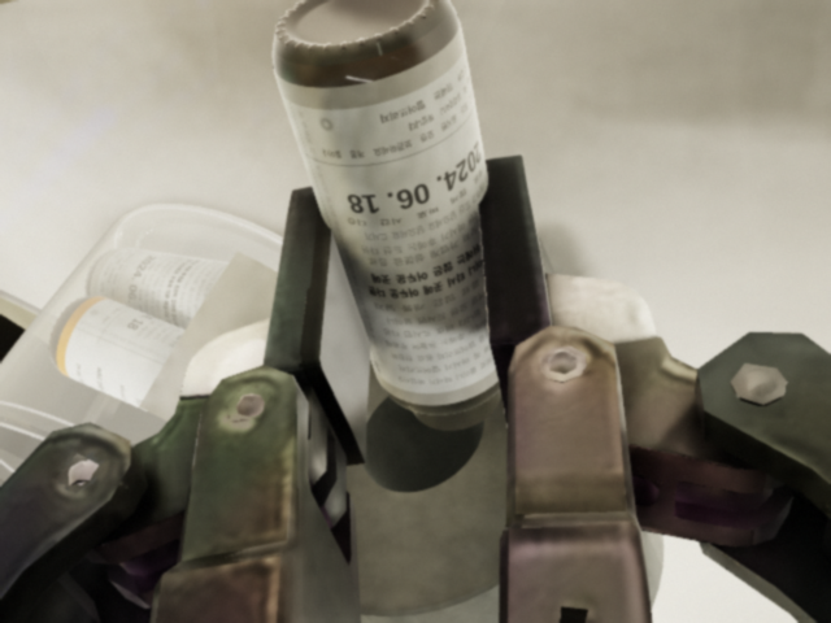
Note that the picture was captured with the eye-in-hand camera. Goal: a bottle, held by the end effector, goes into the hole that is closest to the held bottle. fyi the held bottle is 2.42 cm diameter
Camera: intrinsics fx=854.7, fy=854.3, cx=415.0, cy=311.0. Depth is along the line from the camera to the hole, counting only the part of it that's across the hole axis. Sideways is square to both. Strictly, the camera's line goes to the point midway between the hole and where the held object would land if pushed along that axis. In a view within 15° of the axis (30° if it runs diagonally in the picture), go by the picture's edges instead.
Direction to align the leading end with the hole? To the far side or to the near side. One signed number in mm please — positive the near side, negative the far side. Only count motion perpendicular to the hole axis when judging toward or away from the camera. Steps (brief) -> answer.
Leading end at (455, 395), hole at (420, 432)
Gap along the axis ≈ 11.9 mm
Pushed straight in, it lands at (479, 431)
Its miss has a component of 33.0 px to the near side
Scale that way ≈ 4.13 px/mm
Offset = 33.0 / 4.13 = 8.0 mm
Final answer: -8.0

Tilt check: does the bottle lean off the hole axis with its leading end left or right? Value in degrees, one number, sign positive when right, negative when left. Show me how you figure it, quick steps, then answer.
Leading end at (455, 395)
50 mm back along its center line: (393, 149)
If it were straight, that would be at (322, 187)
The difference has a component of 80.1 px right
At about 7.32 px/mm, that's 80.1 / 7.32 = 10.9 mm
Its back end leans asin(10.9 / 50) = 13° that way, so its leading end points left
Final answer: -13

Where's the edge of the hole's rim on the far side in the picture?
(394, 391)

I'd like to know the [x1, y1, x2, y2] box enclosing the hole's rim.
[360, 376, 484, 492]

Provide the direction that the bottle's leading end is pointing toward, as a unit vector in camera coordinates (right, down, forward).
[0.20, 0.74, 0.65]

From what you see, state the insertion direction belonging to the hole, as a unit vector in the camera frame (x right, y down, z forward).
[0.39, 0.63, 0.67]

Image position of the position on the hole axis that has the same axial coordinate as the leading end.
(395, 396)
